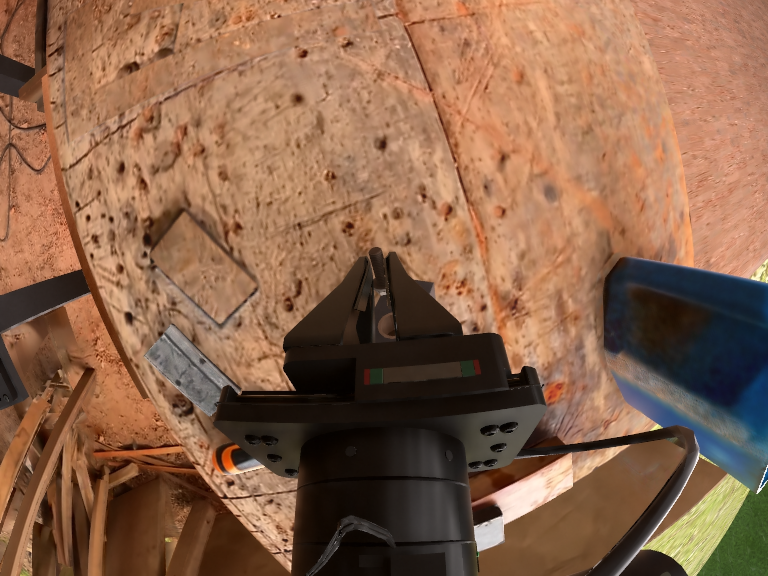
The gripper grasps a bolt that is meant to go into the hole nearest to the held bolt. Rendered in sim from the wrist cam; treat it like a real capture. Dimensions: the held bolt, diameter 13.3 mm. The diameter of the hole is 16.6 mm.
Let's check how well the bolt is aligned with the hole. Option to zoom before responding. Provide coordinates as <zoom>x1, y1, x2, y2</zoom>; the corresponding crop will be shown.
<zoom>320, 200, 460, 340</zoom>
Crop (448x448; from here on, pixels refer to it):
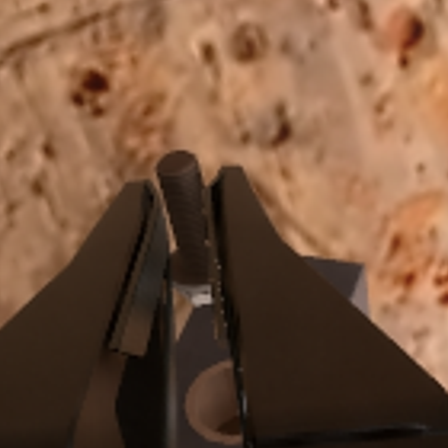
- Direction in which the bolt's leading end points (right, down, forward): [0.20, 0.76, 0.61]
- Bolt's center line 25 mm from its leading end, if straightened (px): (182, 180)
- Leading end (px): (209, 288)
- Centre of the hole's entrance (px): (236, 399)
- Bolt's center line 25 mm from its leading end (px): (177, 167)
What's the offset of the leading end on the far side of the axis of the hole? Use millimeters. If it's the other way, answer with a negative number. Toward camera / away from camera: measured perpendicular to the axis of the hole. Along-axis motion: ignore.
0.6
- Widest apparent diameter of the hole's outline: 86 px
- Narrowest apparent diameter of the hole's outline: 68 px
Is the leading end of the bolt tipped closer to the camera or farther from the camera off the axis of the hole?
Closer
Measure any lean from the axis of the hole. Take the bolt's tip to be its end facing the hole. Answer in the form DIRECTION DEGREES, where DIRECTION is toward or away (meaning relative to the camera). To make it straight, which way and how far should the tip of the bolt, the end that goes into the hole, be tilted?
away 8
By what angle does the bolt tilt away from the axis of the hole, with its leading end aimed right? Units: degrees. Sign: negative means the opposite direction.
0
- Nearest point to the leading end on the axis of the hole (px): (209, 291)
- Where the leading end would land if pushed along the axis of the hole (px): (236, 397)
